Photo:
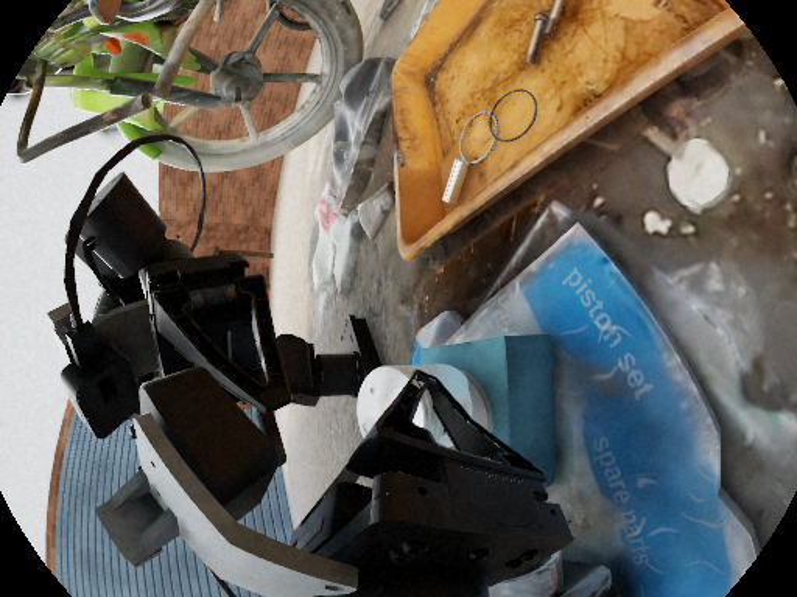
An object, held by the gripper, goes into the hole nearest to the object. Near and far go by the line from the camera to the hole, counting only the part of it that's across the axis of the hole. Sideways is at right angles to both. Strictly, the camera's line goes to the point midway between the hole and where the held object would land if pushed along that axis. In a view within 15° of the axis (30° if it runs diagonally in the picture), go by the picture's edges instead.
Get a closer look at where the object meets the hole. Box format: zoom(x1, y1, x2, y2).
zoom(360, 290, 560, 490)
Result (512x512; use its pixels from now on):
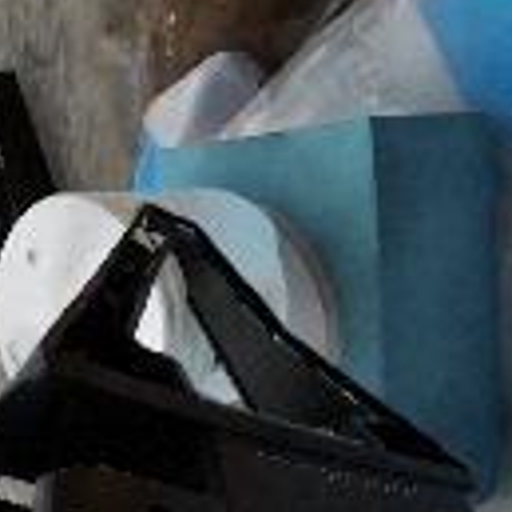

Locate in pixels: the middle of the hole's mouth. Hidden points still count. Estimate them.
(249, 329)

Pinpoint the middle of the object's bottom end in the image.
(207, 296)

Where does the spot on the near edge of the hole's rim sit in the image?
(323, 317)

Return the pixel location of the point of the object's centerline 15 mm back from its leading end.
(167, 304)

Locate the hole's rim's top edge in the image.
(231, 220)

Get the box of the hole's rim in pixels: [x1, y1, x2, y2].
[188, 218, 326, 437]

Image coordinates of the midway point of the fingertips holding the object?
(103, 308)

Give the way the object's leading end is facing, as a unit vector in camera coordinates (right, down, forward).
[0.72, 0.14, 0.68]

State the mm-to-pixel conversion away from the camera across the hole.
2.3

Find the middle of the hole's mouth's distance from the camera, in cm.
20.3 cm

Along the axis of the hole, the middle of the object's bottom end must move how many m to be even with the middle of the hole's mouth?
0.010 m

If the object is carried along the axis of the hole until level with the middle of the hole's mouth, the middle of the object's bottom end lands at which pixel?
(240, 291)

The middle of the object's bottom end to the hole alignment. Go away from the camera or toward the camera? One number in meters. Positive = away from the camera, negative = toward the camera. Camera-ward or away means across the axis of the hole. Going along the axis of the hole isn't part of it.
-0.001

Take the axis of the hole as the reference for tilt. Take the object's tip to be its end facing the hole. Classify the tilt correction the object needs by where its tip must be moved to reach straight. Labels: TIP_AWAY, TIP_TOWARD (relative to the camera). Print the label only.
TIP_TOWARD

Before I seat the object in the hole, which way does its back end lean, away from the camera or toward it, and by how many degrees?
Toward the camera, by 16.9 degrees.
